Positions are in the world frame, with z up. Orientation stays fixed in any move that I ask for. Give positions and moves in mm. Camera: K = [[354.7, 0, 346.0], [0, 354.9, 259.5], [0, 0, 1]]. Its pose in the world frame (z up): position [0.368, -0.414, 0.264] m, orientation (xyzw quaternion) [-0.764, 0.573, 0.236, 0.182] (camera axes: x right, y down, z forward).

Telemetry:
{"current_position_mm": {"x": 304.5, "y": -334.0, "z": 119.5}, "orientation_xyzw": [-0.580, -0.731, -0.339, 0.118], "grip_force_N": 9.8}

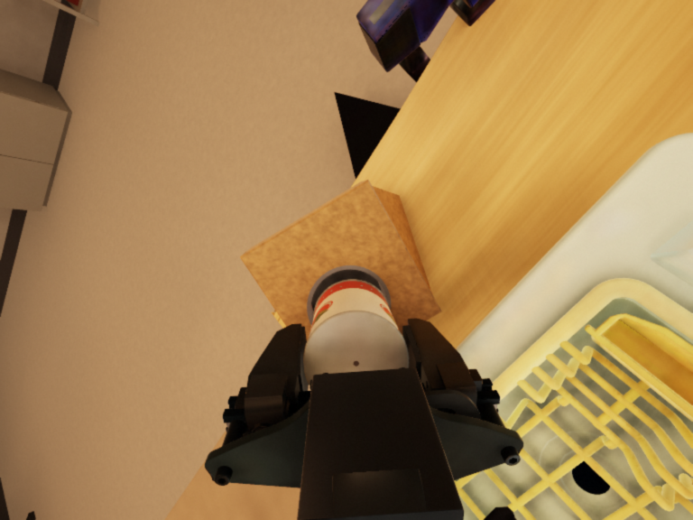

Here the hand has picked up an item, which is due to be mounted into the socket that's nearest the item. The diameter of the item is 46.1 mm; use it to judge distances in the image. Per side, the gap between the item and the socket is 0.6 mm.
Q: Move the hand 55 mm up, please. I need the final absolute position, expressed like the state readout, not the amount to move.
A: {"x": 304.5, "y": -334.0, "z": 174.5}
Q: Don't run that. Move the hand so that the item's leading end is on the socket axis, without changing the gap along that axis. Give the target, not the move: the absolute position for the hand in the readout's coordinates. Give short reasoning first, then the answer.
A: Now at {"x": 304.5, "y": -334.0, "z": 119.5}
Move by {"x": 2.8, "y": 1.1, "z": 0.9}
x: 304.5 + 2.8 = 307.3
y: -334.0 + 1.1 = -332.9
z: 119.5 + 0.9 = 120.4
Answer: {"x": 307.3, "y": -332.9, "z": 120.4}
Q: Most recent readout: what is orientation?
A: [-0.580, -0.731, -0.339, 0.118]
